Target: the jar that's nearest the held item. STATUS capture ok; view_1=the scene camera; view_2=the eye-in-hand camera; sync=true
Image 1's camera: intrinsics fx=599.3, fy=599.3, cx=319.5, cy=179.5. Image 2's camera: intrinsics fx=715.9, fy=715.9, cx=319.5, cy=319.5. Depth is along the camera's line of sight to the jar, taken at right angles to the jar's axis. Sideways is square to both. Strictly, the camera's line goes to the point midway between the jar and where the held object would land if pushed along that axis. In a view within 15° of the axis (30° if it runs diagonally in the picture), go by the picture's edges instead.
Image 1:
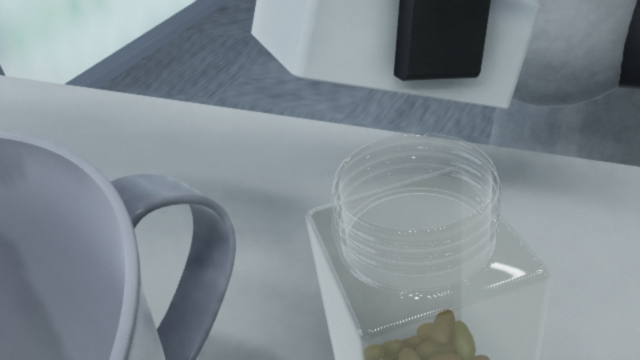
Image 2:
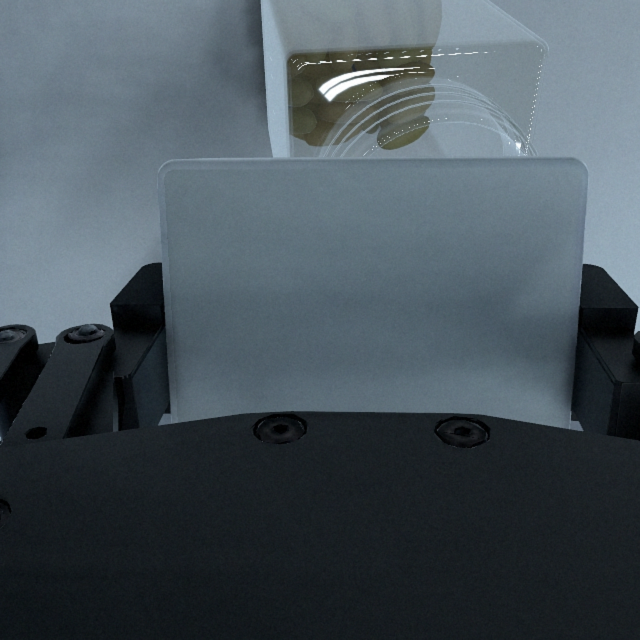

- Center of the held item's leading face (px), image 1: (368, 67)
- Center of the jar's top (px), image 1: (413, 177)
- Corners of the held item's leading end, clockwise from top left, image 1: (249, 32), (417, 61), (512, 110), (293, 77)
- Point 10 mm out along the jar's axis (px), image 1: (411, 147)
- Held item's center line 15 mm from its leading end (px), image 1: (381, 12)
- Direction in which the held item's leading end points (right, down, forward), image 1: [-0.20, 0.92, 0.34]
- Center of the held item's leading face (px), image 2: (368, 325)
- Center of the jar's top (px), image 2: (438, 224)
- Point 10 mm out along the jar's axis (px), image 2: (451, 249)
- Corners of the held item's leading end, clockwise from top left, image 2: (199, 158), (546, 155), (525, 480), (213, 472)
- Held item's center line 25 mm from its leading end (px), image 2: (366, 366)
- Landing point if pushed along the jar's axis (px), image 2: (345, 247)
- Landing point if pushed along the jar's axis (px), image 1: (376, 146)
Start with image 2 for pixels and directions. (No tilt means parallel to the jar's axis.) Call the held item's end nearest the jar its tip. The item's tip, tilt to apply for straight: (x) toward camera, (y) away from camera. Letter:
x
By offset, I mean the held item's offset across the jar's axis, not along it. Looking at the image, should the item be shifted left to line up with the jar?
No
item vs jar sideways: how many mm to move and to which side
19.1 mm, right
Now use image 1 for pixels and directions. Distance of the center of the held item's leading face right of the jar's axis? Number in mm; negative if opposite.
-10.0
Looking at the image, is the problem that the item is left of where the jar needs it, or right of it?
It's left of it.
